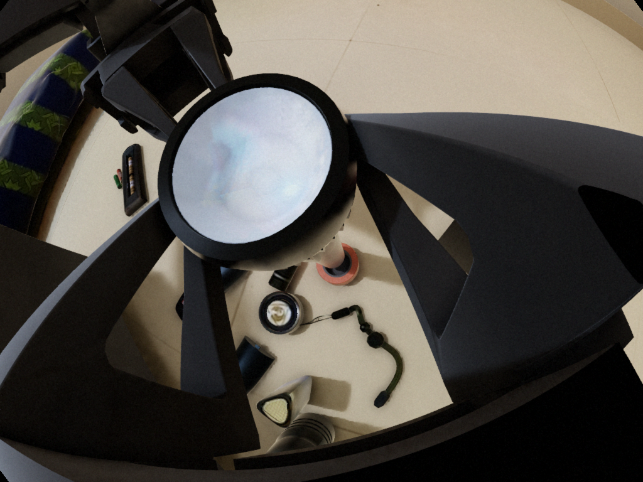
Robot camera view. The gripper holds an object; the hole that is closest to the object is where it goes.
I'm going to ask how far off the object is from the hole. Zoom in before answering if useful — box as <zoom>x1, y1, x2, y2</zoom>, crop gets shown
<zoom>290, 190, 390, 290</zoom>
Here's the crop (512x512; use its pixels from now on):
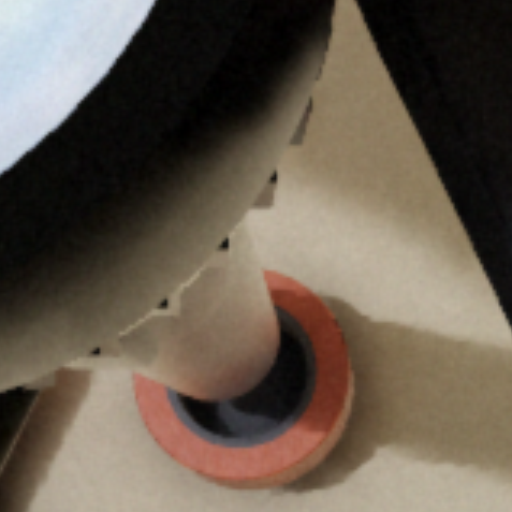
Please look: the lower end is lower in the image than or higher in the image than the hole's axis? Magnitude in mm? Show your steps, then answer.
Lower end at (214, 336), hole at (240, 371)
Gap along the axis ≈ 4.7 mm
Pushed straight in, it lands at (217, 341)
Its miss has a component of 31.4 px toward the top of the picture
Scale that way ≈ 4.55 px/mm
Offset = 31.4 / 4.55 = 6.9 mm
Final answer: 6.9 mm higher
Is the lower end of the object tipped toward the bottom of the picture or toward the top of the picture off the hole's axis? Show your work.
Lower end at (214, 336)
50 mm back along its center line: (193, 312)
If it were straight, that would be at (175, 273)
The difference has a component of 39.1 px toward the bottom of the picture
At about 5.45 px/mm, that's 39.1 / 5.45 = 7.2 mm
Its top leans asin(7.2 / 50) = 8° that way, so its lower end points toward the top of the picture
Final answer: up
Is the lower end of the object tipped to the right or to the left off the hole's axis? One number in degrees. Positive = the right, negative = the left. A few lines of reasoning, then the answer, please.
Lower end at (214, 336)
50 mm back along its center line: (193, 312)
If it were straight, that would be at (175, 273)
The difference has a component of 17.7 px to the right
At about 5.57 px/mm, that's 17.7 / 5.57 = 3.2 mm
Its top leans asin(3.2 / 50) = 4° that way, so its lower end points to the left
Final answer: -4
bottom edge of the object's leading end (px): (215, 401)
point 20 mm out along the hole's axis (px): (227, 351)
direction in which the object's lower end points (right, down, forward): [0.11, 0.14, 0.98]
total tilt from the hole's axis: 9 deg
